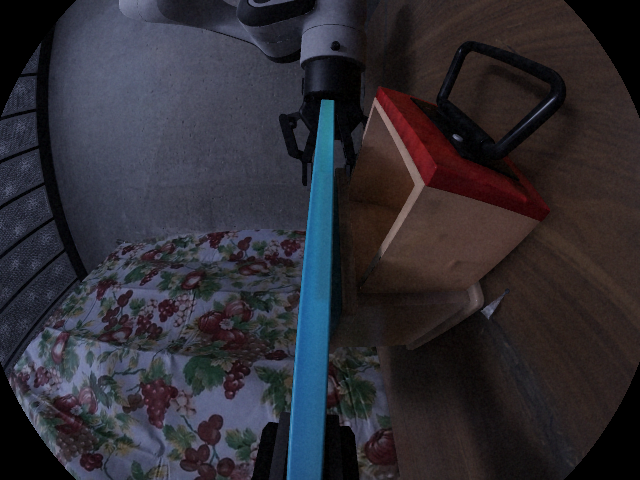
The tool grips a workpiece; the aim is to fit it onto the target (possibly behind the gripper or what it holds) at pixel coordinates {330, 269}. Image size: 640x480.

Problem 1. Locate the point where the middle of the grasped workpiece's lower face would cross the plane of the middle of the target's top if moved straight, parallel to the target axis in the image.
(331, 284)
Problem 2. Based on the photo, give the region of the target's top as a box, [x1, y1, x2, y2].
[324, 165, 341, 354]
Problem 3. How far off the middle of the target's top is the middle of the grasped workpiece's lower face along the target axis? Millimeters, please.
7.7 mm
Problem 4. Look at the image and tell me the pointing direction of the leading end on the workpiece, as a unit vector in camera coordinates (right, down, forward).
[1.00, 0.06, 0.00]
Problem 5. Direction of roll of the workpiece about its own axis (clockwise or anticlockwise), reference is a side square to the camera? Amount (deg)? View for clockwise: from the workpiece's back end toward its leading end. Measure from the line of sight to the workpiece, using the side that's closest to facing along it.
23 degrees anticlockwise
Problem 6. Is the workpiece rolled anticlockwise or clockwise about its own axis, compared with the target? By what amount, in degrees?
4 degrees clockwise
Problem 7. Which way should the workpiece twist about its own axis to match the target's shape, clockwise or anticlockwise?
Anticlockwise
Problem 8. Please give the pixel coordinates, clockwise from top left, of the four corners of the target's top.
(335, 165), (341, 312), (324, 354), (325, 251)
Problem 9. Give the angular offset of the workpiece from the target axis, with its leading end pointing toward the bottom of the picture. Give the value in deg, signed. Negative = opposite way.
+1
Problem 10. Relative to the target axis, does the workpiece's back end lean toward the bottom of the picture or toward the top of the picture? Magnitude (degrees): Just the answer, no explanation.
1 degree up
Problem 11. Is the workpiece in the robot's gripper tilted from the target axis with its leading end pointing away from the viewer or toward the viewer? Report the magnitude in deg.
1 degree toward
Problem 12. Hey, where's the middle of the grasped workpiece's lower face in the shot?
(323, 284)
